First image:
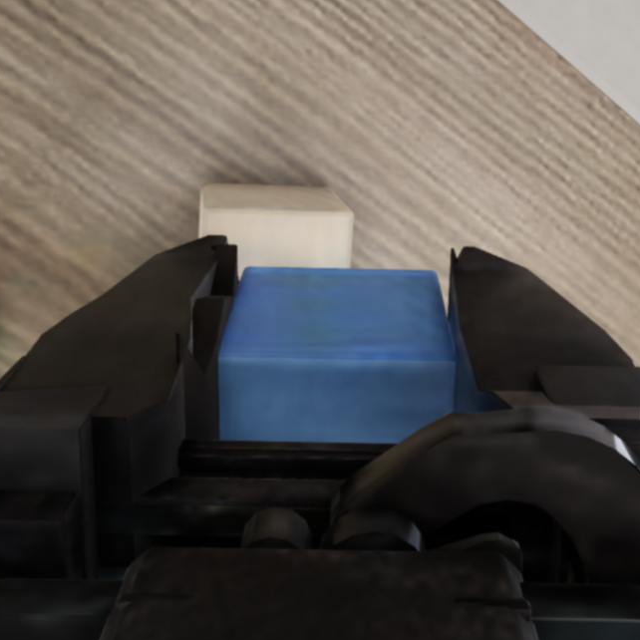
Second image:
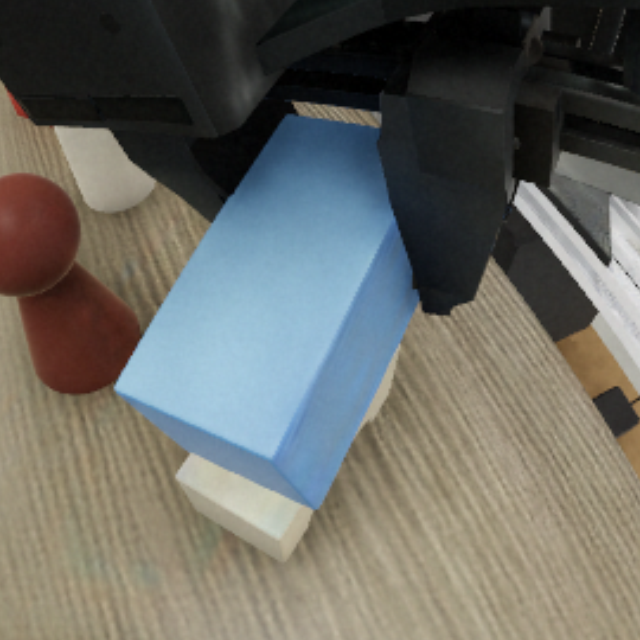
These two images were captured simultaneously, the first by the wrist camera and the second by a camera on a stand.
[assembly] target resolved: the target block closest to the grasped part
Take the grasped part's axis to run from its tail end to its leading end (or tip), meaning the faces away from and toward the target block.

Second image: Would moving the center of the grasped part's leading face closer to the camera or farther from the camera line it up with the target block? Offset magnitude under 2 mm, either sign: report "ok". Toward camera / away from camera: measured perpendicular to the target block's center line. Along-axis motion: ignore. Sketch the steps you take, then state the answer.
The second image: leading end at (320, 341), target block at (293, 405)
The first image: leading end at (337, 438), target block at (271, 357)
Let g be the gap along the axis, d the offset away from the second image's camera, and s the offset to the right in the second image
s ≈ 6.1 mm
In the second image it looks 11.7 mm out along the axis: 0.42 g + 0.91 d - 0.04 s = 11.7
In the first image it looks 14.9 mm out along the axis: 0.37 g - 0.9 d - 0.24 s = 14.9
Solving: g = 35.9 mm, d = -3.4 mm
Answer: Farther

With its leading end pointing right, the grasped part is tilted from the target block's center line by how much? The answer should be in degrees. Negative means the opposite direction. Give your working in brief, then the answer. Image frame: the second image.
Leading end at (320, 341)
20 mm back along its center line: (292, 282)
If it were straight, that would be at (321, 276)
The difference has a component of 29.7 px left
At about 6.29 px/mm, that's 29.7 / 6.29 = 4.7 mm
Its tail end leans asin(4.7 / 20) = 14° that way, so its leading end points right
Answer: 14

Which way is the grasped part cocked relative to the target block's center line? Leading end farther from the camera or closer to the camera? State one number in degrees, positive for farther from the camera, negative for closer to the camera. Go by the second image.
1

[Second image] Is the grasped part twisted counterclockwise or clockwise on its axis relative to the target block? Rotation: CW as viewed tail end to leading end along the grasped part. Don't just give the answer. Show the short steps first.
Across its leading end, its midline runs from (247, 480) to (381, 223)
Matched to the target block, that would run from (239, 476) to (389, 225)
So it's rolled about 3° counterclockwise
Answer: Counterclockwise
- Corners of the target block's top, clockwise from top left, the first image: (201, 205), (356, 210), (336, 497), (187, 504)
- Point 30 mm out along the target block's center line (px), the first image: (289, 424)
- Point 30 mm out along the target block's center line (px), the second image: (289, 341)
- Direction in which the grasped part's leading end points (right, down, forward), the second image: [0.31, 0.35, 0.88]
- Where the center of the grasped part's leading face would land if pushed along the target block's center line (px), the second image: (318, 418)
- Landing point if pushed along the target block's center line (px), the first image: (307, 356)

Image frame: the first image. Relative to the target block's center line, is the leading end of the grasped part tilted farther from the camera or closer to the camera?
Closer
